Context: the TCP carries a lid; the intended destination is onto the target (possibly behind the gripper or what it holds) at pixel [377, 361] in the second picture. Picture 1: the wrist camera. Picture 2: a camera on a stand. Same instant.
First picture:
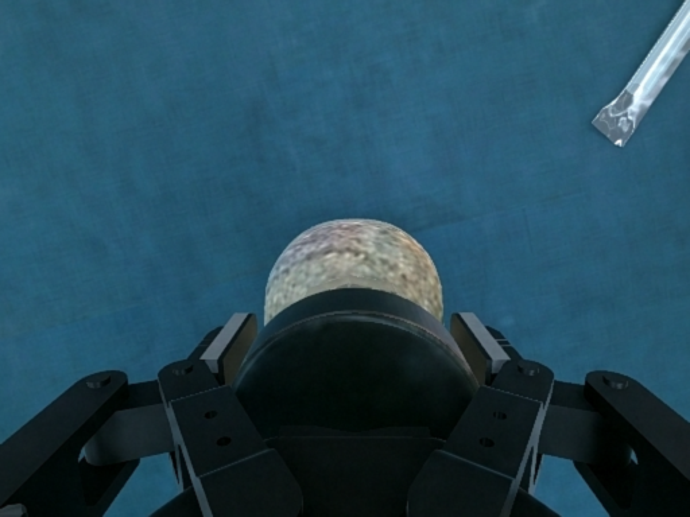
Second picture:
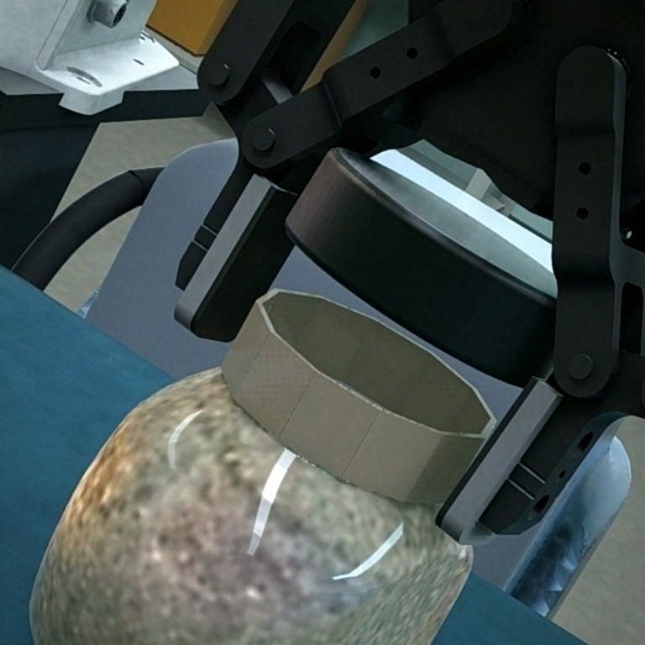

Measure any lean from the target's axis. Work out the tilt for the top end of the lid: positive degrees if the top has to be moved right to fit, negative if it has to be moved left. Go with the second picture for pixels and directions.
-3°
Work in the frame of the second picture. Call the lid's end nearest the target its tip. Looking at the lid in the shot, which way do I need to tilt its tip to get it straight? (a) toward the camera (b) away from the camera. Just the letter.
b
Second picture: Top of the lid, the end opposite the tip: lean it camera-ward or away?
Camera-ward
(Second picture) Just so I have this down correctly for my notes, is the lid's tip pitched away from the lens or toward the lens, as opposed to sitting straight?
Toward
